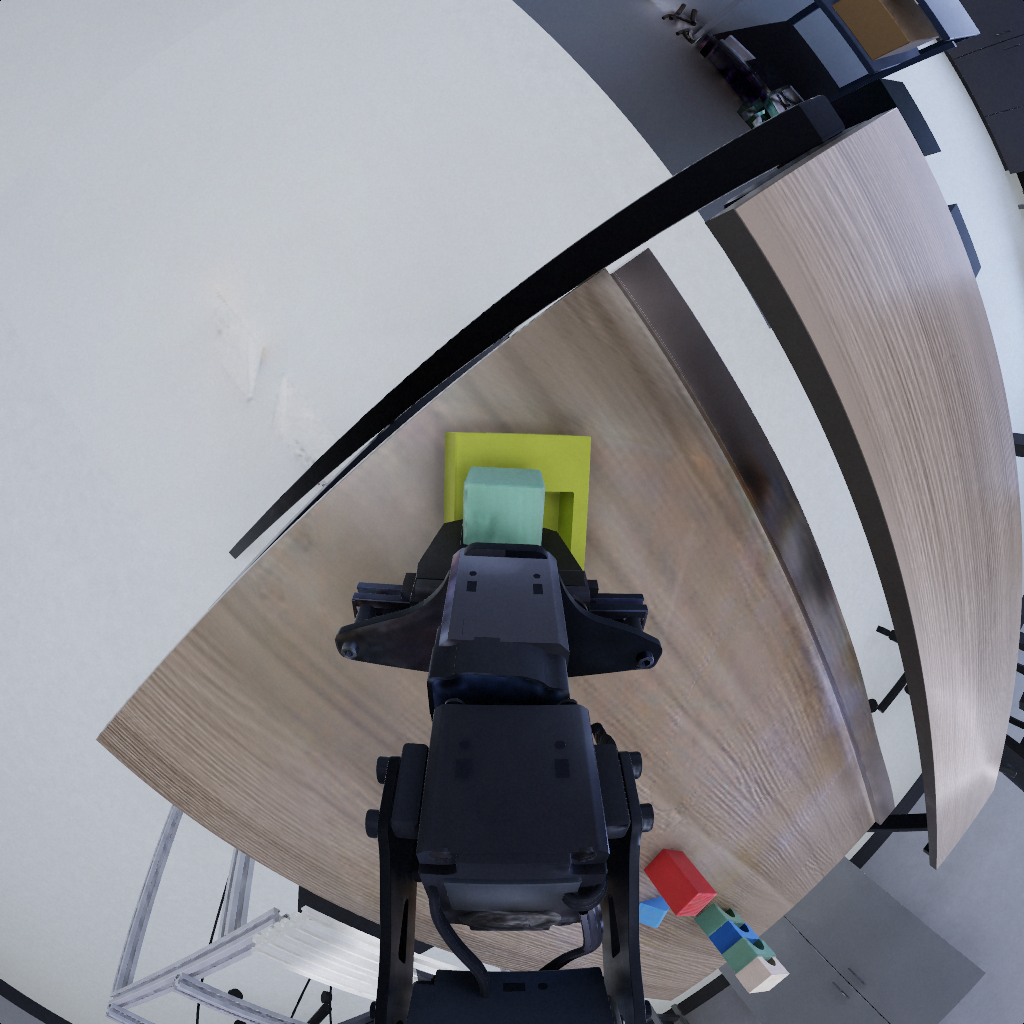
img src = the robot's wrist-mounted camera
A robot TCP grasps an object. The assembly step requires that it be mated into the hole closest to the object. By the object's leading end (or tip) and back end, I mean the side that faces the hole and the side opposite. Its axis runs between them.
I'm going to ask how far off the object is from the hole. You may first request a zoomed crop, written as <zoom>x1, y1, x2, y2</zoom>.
<zoom>290, 370, 680, 760</zoom>
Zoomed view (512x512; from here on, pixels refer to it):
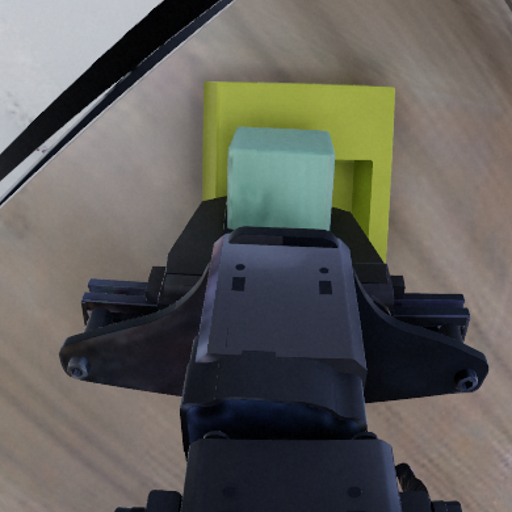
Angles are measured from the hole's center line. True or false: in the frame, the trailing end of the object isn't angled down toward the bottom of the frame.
False
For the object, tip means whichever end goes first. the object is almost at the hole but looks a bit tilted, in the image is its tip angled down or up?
its tip is angled up.
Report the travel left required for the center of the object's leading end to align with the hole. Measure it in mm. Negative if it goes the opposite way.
-19.6
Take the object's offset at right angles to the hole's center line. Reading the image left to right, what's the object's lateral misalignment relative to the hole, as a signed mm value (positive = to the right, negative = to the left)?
-19.6 mm
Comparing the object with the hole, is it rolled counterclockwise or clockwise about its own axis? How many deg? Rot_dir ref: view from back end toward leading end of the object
0°
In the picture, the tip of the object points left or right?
right
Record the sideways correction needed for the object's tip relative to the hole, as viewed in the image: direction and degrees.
Left, 15°
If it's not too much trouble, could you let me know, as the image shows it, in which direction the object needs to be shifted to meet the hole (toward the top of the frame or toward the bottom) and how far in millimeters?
Toward the bottom of the frame, 14.3 mm
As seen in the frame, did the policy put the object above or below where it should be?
Above
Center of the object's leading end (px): (279,220)
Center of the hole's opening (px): (326,250)
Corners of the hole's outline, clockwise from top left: (284,159), (373,159), (363,331), (280,339)
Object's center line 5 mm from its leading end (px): (279,226)
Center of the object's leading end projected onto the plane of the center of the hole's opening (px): (271,214)
